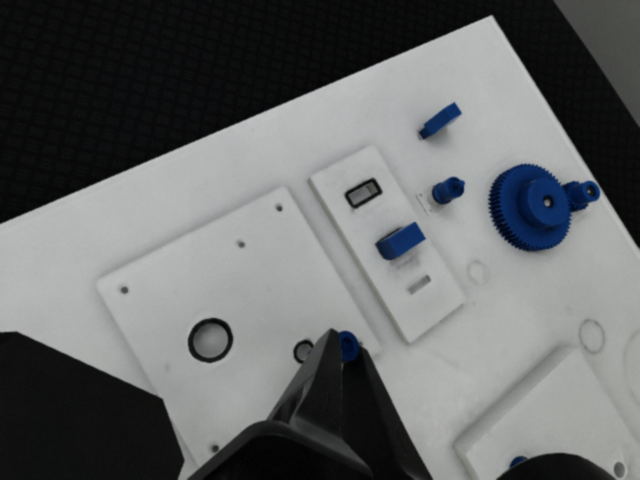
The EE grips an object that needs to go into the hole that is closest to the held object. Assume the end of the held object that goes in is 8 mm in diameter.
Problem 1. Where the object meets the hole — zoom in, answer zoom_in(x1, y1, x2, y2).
zoom_in(280, 300, 380, 400)
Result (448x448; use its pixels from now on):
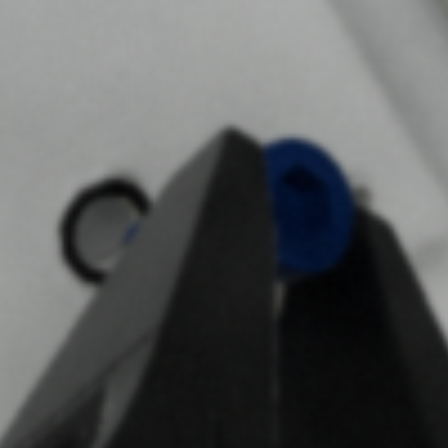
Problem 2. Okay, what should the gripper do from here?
Swing the object's tail end 18° left and 16° down in the image, pivoting on its leading end. Then push it straight in.
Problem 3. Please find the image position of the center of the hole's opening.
(110, 233)
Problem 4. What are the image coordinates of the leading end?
(153, 255)
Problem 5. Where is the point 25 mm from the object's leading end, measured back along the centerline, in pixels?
(286, 209)
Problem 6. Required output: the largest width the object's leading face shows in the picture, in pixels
79 px
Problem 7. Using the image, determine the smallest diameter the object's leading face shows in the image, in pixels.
63 px
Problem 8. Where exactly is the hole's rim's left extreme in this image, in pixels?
(73, 234)
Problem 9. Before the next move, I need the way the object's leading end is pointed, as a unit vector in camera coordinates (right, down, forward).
[-0.52, 0.42, 0.74]
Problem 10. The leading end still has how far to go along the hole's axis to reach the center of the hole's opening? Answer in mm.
Can't tell exactly from nearly end-on: about 14 to 35 mm. A look from the side would settle it.
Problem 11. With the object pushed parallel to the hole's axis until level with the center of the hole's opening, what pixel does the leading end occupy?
(109, 230)
